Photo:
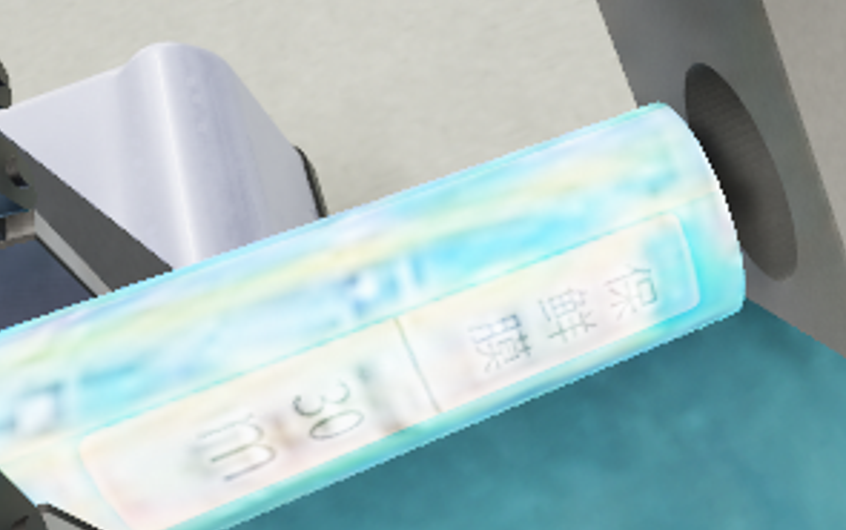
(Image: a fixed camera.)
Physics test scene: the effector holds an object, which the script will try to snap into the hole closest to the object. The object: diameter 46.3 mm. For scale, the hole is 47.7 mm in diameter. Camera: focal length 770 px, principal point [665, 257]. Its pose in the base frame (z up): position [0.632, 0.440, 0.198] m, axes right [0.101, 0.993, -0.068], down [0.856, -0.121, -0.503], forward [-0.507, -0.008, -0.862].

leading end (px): [693, 209]
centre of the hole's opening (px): [736, 175]
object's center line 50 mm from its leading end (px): [461, 298]
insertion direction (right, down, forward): [0.90, -0.40, 0.17]
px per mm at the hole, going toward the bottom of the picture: 4.9
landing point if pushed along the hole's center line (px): [735, 191]
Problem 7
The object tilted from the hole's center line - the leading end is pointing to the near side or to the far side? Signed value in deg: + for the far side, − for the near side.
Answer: +3
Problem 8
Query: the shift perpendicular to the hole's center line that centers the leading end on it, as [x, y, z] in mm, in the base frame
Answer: [0.3, 0.1, 5.8]
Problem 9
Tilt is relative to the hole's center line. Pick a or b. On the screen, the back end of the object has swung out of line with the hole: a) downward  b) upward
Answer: b
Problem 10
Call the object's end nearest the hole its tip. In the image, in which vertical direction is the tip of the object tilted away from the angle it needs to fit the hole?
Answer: Down
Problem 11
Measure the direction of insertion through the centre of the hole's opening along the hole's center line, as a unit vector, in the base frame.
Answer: [-0.34, 0.94, 0.00]
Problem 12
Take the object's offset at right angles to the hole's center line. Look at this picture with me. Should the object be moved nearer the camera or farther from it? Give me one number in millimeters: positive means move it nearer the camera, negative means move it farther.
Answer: +5.1 mm
